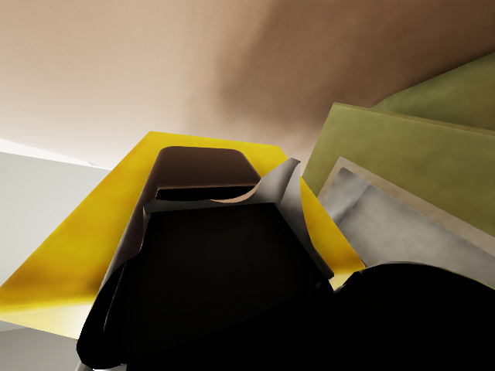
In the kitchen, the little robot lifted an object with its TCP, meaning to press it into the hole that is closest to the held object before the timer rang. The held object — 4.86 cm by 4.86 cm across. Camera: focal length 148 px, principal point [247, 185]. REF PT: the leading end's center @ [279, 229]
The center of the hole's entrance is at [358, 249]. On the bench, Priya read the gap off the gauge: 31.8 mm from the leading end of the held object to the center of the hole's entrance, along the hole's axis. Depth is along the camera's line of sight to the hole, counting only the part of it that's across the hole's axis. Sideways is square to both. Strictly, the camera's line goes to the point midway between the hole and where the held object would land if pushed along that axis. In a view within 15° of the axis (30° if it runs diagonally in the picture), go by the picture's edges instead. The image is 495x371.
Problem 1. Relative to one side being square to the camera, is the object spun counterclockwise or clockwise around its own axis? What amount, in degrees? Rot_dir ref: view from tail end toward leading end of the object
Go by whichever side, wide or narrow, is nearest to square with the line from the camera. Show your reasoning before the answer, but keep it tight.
Across its leading end, its midline runs from [264, 189] to [308, 306]
Square to the camera, that would run from [274, 172] to [286, 302]
So it's rolled about 33° counterclockwise
So: Counterclockwise, 33 deg
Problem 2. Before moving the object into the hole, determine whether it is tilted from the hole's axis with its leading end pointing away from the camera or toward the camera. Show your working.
Leading end at [279, 229]
10 mm back along its center line: [255, 230]
If it were straight, that would be at [256, 233]
The difference has a component of 0.7 px away from the camera
At about 1.04 px/mm, that's 0.7 / 1.04 = 0.7 mm
Its tail end leans asin(0.7 / 10) = 4° that way, so its leading end points toward the camera
So: Toward
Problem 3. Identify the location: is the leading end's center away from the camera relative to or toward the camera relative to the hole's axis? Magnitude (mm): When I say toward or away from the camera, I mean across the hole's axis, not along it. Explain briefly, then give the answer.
Leading end at [279, 229], hole at [358, 249]
Gap along the axis ≈ 31.8 mm
Pushed straight in, it lands at [338, 220]
Its miss has a component of 6.5 px away from the camera
Scale that way ≈ 2.0 px/mm
Offset = 6.5 / 2.0 = 3.2 mm
So: Away, 3.2 mm
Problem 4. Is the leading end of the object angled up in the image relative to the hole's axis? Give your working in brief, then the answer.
Leading end at [279, 229]
10 mm back along its center line: [255, 230]
If it were straight, that would be at [256, 233]
The difference has a component of 3.3 px up in the image
At about 2.77 px/mm, that's 3.3 / 2.77 = 1.2 mm
Its tail end leans asin(1.2 / 10) = 7° that way, so its leading end points down in the image
So: No
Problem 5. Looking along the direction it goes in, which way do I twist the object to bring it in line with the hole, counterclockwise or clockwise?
Twist it 5° counterclockwise.
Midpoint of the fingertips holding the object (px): [205, 216]
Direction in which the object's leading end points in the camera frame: [0.97, 0.05, 0.24]
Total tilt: 8 deg
